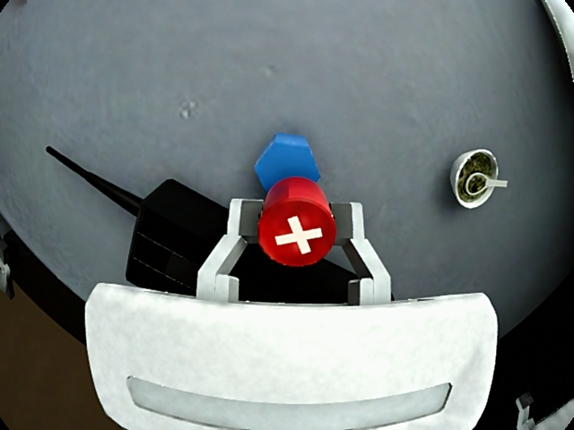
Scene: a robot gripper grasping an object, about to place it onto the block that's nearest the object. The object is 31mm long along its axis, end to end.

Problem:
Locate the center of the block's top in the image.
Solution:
[287, 172]

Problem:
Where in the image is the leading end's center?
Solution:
[295, 206]

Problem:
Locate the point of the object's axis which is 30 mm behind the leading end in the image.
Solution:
[296, 234]

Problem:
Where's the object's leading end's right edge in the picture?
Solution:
[326, 204]

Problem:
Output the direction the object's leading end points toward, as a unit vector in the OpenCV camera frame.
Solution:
[0.02, -0.40, 0.91]

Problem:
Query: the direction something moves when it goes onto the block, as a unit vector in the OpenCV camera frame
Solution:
[-0.01, -0.47, 0.88]

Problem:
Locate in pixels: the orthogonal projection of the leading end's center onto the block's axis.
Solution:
[287, 174]

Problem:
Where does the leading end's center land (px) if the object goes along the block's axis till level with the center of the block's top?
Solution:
[295, 203]

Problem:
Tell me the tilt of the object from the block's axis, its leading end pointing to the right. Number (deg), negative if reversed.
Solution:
1

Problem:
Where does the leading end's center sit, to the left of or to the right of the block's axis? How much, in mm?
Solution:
right, 2.8 mm

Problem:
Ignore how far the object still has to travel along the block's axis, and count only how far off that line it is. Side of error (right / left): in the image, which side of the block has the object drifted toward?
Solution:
Right

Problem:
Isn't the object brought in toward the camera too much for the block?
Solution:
No

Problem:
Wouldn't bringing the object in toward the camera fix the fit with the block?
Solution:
Yes

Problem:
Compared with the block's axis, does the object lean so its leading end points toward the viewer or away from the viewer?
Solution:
away

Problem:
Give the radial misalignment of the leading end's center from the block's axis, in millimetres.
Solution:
17.0 mm
